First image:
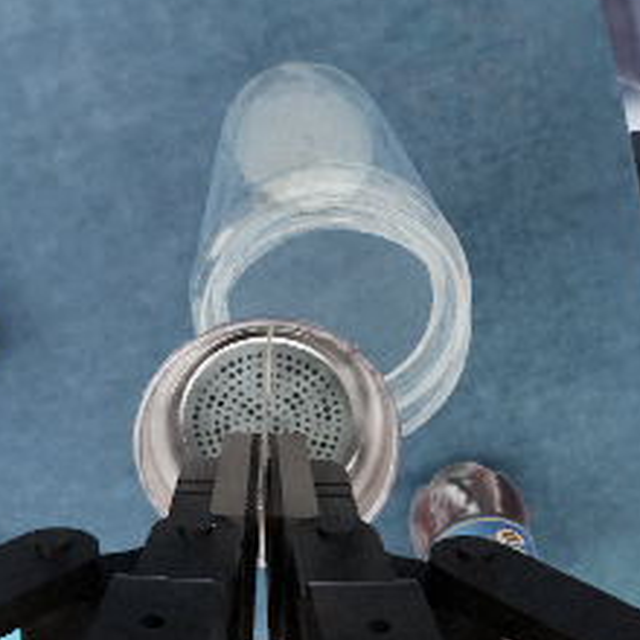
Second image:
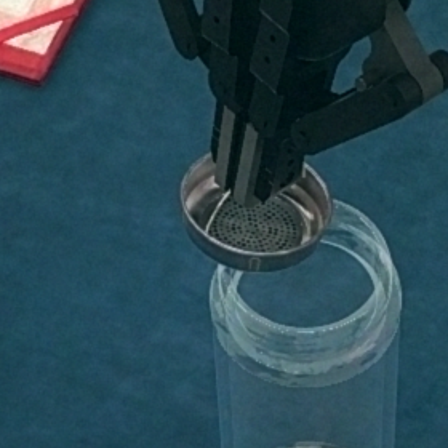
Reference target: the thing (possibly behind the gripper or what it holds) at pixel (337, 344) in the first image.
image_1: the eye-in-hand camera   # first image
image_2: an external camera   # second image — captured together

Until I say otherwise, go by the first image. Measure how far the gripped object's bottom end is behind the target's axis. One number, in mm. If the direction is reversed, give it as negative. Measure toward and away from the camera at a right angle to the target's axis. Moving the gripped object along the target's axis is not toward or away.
9

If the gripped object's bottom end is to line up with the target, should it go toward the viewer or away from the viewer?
Toward

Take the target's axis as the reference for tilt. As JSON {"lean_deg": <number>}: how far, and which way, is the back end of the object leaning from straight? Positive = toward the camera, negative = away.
{"lean_deg": 12}
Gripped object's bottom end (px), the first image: [267, 423]
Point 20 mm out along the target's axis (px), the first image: [345, 390]
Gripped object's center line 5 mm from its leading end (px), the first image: [267, 431]
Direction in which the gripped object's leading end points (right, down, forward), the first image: [0.01, -0.34, 0.94]
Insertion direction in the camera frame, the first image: [0.01, -0.53, 0.85]
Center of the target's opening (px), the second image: [305, 263]
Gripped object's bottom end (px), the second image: [251, 228]
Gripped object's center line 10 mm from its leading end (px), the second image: [255, 208]
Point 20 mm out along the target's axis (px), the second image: [304, 229]
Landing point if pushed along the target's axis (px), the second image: [252, 255]
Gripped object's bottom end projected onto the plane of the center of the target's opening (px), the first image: [266, 385]

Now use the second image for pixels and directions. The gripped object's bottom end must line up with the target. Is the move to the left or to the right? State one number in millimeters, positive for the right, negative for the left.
18

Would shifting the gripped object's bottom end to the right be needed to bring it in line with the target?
Yes

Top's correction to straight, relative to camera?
8° toward the camera.

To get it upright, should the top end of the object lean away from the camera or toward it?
toward
